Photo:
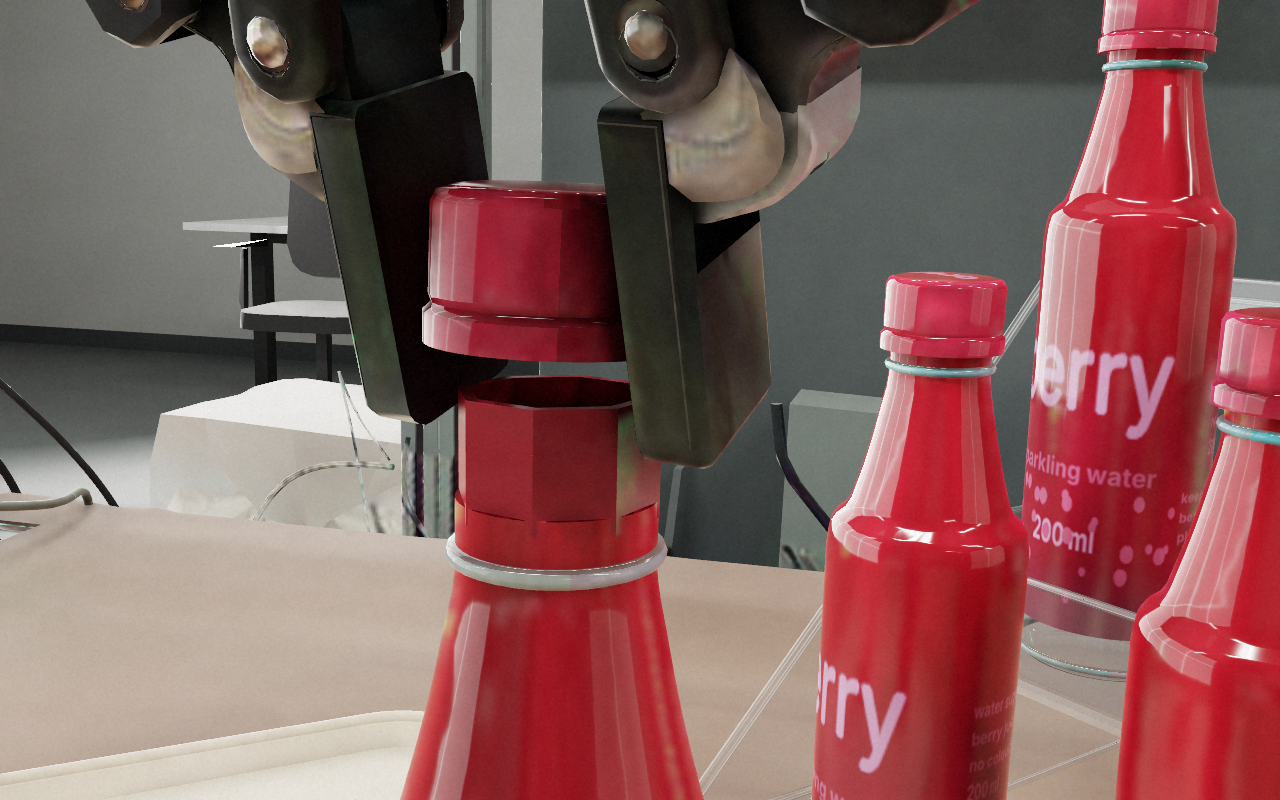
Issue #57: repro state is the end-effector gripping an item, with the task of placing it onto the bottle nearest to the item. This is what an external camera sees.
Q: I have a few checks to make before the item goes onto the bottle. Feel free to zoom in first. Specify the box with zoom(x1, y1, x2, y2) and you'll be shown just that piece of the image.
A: zoom(300, 150, 750, 600)
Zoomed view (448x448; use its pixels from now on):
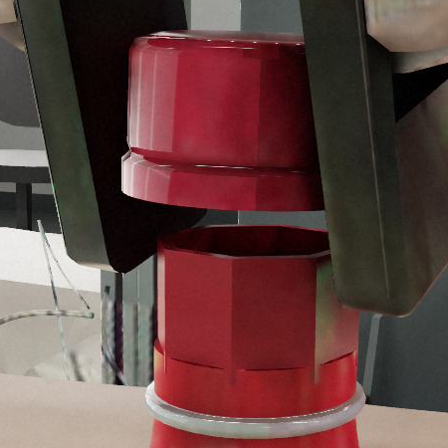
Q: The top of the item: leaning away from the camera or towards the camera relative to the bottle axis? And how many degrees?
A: away, 0.4 degrees
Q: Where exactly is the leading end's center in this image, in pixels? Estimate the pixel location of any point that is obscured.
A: x=251, y=192
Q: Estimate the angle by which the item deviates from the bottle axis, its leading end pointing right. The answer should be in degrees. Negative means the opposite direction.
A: -1.3
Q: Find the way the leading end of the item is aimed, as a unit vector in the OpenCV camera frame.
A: [-0.04, 0.98, 0.17]
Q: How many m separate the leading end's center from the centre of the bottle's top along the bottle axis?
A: 0.006 m
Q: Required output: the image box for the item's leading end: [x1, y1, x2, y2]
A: [121, 176, 378, 211]
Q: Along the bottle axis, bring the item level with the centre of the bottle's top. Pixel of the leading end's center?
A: x=250, y=242
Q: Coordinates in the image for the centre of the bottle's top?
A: x=257, y=240
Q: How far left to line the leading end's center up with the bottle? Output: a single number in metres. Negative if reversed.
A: -0.001
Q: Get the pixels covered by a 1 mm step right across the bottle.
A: 8.6
